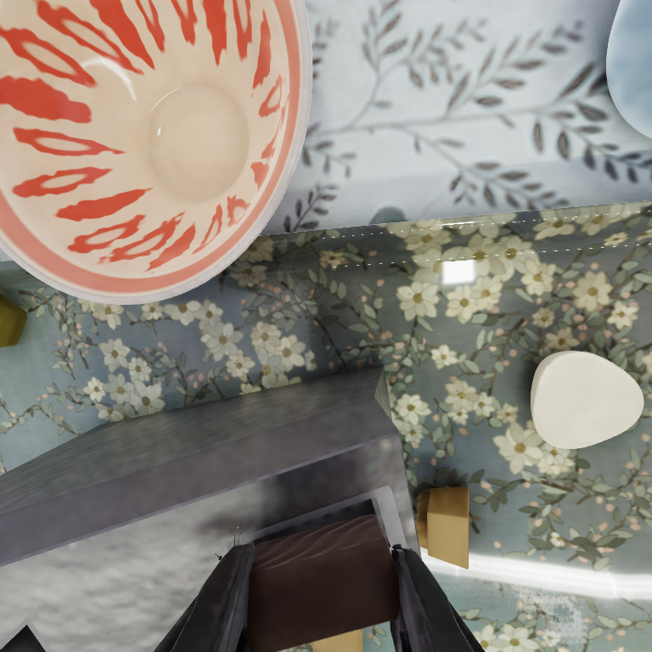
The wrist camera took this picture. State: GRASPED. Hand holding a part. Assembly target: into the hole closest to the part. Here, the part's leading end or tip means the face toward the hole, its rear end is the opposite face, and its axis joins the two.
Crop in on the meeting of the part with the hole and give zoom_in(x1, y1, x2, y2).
zoom_in(170, 392, 430, 652)
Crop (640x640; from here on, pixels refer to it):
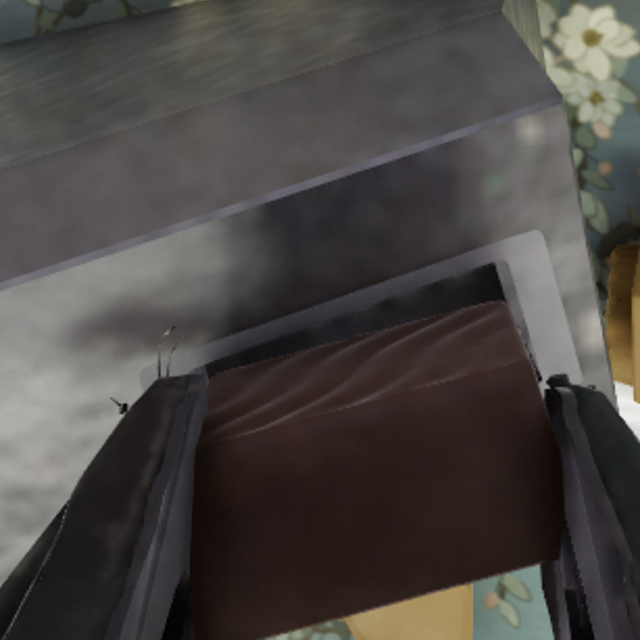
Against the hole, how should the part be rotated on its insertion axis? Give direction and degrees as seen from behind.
Anticlockwise 2°
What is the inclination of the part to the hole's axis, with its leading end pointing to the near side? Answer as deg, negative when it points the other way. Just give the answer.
-29
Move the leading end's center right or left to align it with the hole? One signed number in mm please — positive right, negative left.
0
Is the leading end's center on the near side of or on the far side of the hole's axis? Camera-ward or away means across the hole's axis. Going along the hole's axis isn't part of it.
Near side
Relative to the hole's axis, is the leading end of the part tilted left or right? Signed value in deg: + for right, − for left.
6
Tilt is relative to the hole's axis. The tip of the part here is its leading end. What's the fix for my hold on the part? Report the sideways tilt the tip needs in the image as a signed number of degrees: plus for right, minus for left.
-6°
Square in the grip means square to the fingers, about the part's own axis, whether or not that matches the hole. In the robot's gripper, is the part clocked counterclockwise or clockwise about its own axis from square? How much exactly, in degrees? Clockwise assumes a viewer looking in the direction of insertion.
Counterclockwise, 16°
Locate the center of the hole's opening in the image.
(368, 378)
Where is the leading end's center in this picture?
(375, 404)
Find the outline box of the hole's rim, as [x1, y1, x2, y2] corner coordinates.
[176, 253, 543, 501]
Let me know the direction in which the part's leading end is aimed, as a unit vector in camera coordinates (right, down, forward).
[0.00, 0.16, 0.99]
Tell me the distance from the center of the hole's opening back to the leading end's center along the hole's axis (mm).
5 mm
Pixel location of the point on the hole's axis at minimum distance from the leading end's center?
(379, 417)
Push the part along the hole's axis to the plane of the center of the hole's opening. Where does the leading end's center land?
(365, 365)
